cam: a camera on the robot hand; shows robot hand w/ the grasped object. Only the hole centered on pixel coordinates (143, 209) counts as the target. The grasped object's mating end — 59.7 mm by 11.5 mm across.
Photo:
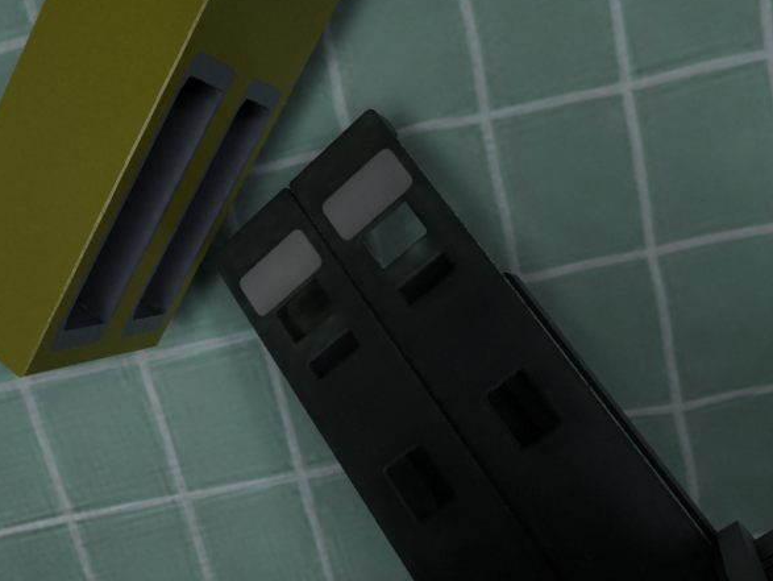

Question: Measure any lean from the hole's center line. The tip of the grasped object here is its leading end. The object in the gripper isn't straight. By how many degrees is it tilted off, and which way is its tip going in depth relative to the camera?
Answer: 1.5°, tip away from the camera
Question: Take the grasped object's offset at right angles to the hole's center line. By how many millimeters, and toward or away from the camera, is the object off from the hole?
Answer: 32 mm away from the camera.
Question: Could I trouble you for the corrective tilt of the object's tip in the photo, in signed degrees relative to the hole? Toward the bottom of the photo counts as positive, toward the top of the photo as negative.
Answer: +20.5°
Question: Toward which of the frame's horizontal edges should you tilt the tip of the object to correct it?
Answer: Toward the bottom edge
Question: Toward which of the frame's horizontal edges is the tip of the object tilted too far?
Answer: Toward the top edge
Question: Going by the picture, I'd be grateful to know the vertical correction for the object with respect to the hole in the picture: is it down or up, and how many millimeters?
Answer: Down, 25 mm
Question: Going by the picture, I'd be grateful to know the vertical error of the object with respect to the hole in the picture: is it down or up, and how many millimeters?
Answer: Up, 25 mm
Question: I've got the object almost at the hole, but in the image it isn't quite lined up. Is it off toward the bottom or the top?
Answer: top
